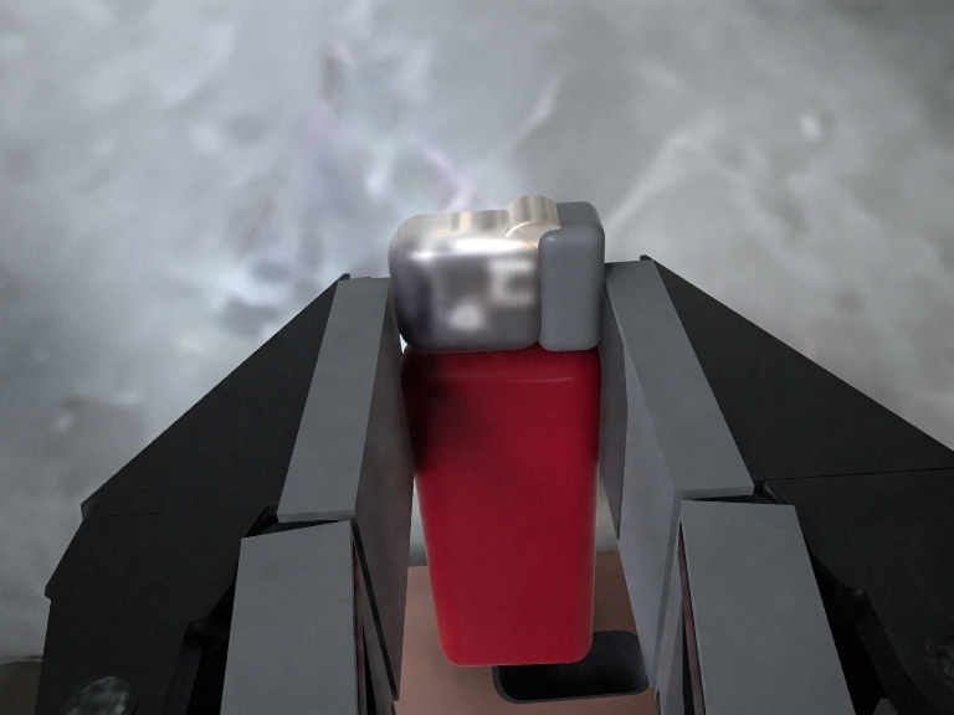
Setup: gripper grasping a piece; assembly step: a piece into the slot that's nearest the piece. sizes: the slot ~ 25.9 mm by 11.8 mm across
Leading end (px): [515, 645]
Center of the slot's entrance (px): [571, 665]
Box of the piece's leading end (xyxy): [447, 620, 585, 671]
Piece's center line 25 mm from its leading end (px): [511, 545]
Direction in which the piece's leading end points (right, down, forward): [0.06, 0.82, 0.57]
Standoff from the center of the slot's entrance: 9.8 mm
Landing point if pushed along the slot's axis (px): [517, 678]
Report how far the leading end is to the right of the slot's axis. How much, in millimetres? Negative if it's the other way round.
-9.6
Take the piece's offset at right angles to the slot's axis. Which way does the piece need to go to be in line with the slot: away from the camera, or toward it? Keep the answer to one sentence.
It needs to go away from the camera.
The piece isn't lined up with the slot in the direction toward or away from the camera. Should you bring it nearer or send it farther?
Farther
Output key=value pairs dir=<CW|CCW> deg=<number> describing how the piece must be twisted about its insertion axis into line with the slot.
dir=CCW deg=3
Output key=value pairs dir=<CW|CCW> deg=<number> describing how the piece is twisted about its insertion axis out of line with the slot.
dir=CW deg=3
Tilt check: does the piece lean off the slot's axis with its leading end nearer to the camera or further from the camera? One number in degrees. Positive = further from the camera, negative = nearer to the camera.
0
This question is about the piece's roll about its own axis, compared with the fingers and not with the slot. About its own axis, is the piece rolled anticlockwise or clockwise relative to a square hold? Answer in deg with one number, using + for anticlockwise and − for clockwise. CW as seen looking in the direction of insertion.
-1
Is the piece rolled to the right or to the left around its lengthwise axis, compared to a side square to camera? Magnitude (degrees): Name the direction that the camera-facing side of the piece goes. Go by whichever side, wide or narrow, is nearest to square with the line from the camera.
0 degrees
